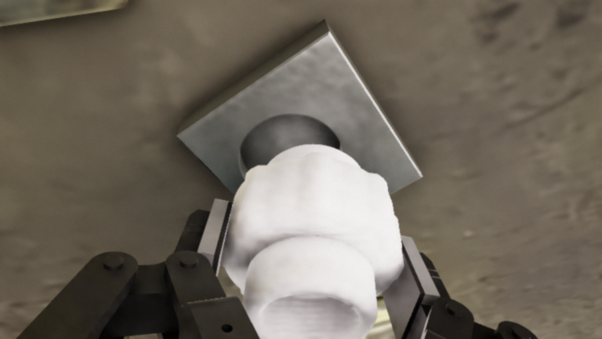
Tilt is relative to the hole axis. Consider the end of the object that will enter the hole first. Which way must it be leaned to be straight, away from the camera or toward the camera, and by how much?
Away from the camera, 8°
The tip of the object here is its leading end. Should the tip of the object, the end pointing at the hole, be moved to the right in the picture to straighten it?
No
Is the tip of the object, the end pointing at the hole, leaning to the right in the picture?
Yes
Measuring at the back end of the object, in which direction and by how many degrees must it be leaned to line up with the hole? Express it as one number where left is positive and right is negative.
-6°
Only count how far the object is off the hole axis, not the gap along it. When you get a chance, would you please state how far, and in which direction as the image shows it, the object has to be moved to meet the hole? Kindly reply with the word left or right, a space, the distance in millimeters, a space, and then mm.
left 9 mm
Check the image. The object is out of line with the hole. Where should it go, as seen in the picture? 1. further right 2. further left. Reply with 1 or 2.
2
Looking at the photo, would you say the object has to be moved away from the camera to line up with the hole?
No
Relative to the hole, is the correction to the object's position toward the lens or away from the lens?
Toward the lens
